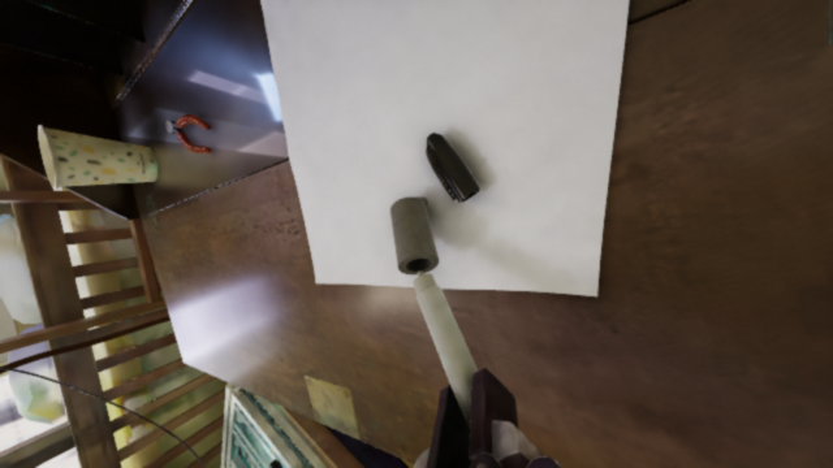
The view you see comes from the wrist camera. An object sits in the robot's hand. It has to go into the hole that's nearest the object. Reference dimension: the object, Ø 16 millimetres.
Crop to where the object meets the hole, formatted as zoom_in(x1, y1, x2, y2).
zoom_in(360, 240, 500, 380)
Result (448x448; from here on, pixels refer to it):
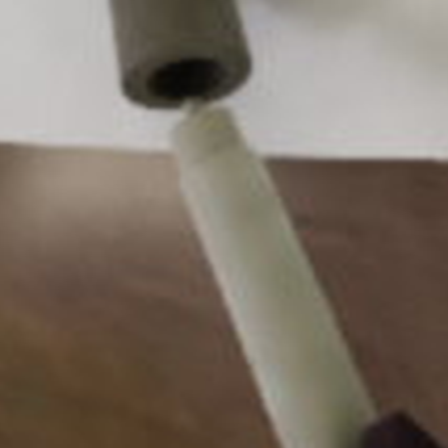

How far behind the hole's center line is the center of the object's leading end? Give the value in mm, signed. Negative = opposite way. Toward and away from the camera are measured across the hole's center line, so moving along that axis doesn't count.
2.3

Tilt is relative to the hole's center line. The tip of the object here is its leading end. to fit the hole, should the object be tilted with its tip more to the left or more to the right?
right

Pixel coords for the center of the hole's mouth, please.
(187, 79)

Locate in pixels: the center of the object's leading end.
(189, 98)

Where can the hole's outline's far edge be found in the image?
(190, 97)

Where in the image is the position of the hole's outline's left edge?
(146, 87)

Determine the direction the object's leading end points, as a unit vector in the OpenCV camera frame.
[-0.34, -0.75, 0.57]

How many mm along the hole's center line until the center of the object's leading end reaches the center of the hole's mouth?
3.2 mm

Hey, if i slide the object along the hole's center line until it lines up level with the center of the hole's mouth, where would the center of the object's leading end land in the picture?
(187, 84)

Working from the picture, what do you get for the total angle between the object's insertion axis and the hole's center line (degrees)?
11 degrees
